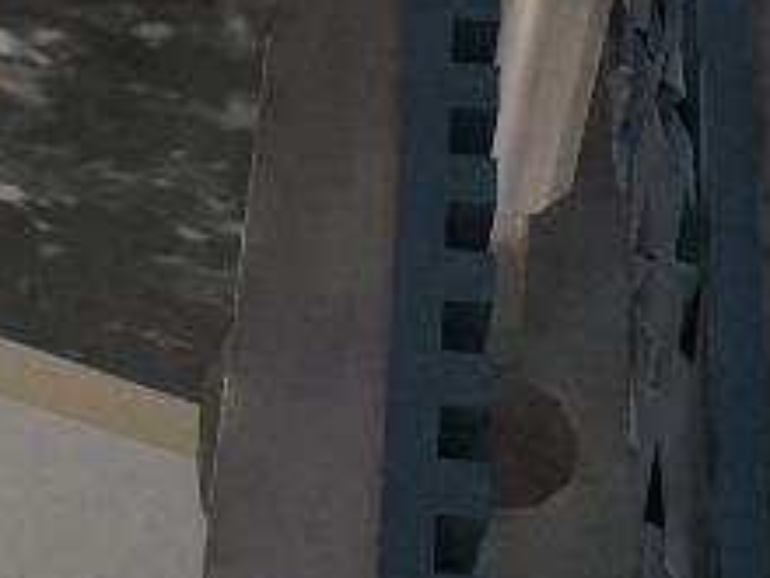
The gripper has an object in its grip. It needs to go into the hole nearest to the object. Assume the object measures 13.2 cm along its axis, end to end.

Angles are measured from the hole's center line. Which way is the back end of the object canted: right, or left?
It's canted left.
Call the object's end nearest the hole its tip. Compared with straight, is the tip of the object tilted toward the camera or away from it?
The tip is tilted 4° toward the camera.
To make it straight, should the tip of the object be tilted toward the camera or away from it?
The tip should be tilted 4° away from the camera.
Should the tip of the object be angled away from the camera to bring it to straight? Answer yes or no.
yes
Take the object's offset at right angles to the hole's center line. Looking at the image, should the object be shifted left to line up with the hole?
No
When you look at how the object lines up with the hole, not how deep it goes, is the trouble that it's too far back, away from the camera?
Yes
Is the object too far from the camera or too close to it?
Too far from the camera, by 7.1 mm.
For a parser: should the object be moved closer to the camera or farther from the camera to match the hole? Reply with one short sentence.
It should be moved closer to the camera.
